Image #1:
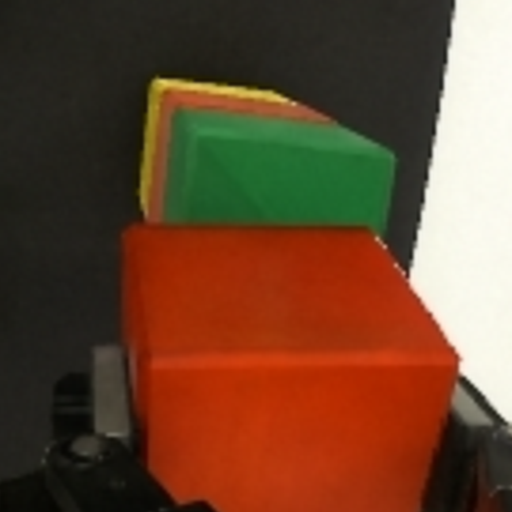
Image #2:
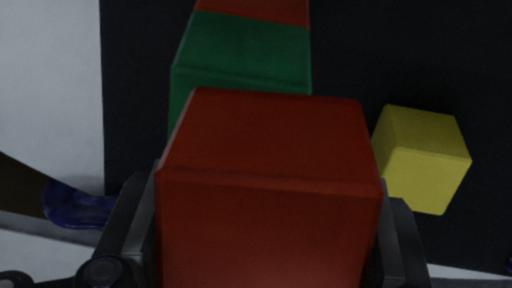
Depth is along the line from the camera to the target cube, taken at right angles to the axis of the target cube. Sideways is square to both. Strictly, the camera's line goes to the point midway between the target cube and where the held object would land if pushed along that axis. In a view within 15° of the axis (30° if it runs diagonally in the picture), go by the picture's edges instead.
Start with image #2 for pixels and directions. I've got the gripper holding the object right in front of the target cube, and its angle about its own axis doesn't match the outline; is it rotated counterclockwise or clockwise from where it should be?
It's rotated 5.1° counterclockwise from where it should be.
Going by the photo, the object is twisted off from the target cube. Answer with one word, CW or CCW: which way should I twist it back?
CW
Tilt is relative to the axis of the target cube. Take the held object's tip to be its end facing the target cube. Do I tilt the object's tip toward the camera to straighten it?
Yes.
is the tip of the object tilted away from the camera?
yes
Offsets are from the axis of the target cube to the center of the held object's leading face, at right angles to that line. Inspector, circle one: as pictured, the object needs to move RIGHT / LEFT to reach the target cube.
Left
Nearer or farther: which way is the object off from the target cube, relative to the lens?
Nearer
